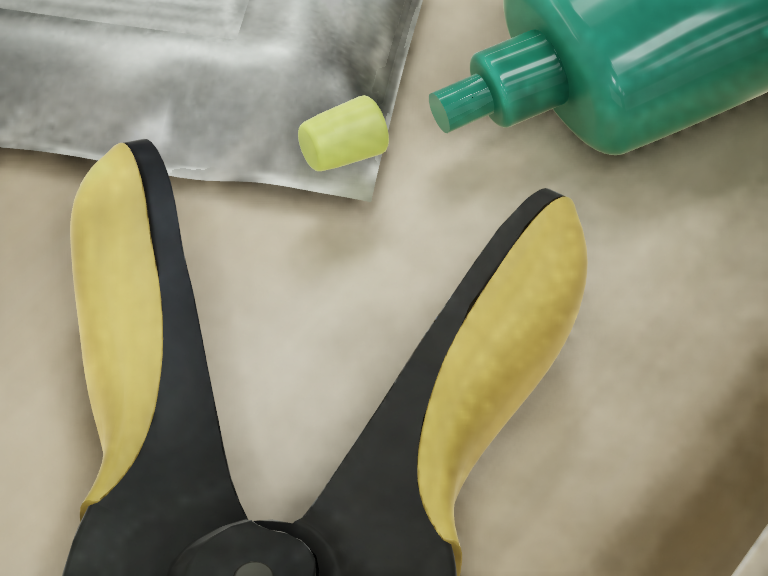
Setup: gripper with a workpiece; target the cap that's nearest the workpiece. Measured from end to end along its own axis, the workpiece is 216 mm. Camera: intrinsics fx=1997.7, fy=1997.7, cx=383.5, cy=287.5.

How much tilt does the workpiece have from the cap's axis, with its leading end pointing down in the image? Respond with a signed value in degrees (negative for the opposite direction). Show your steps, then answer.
Leading end at x=439, y=113
50 mm back along its center line: x=653, y=20
If it were straight, that would be at x=649, y=36
The difference has a component of 13.7 px up in the image
At about 4.89 px/mm, that's 13.7 / 4.89 = 2.8 mm
Its back end leans asin(2.8 / 50) = 3° that way, so its leading end points down in the image
So: 3

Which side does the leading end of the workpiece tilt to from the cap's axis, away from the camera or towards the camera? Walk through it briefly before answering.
Leading end at x=439, y=113
50 mm back along its center line: x=653, y=20
If it were straight, that would be at x=649, y=36
The difference has a component of 10.9 px towards the camera
At about 2.42 px/mm, that's 10.9 / 2.42 = 4.5 mm
Its back end leans asin(4.5 / 50) = 5° that way, so its leading end points away from the camera
So: away

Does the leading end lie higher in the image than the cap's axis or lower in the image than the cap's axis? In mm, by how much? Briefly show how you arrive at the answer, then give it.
Leading end at x=439, y=113, cap at x=375, y=123
Gap along the axis ≈ 14.6 mm
Pushed straight in, it lands at x=374, y=137
Its miss has a component of 12.3 px down in the image
Scale that way ≈ 5.15 px/mm
Offset = 12.3 / 5.15 = 2.4 mm
So: 2.4 mm lower

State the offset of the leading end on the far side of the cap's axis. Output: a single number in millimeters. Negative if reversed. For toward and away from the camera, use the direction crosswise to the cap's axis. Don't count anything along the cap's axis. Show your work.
Leading end at x=439, y=113, cap at x=375, y=123
Gap along the axis ≈ 14.6 mm
Pushed straight in, it lands at x=374, y=137
Its miss has a component of 6.2 px away from the camera
Scale that way ≈ 1.84 px/mm
Offset = 6.2 / 1.84 = 3.4 mm
So: 3.4

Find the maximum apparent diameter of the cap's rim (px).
50

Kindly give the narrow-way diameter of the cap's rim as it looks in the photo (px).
18

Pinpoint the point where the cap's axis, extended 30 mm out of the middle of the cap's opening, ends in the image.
x=508, y=75

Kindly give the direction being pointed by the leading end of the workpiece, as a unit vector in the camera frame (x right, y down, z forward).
[-0.88, 0.40, -0.24]
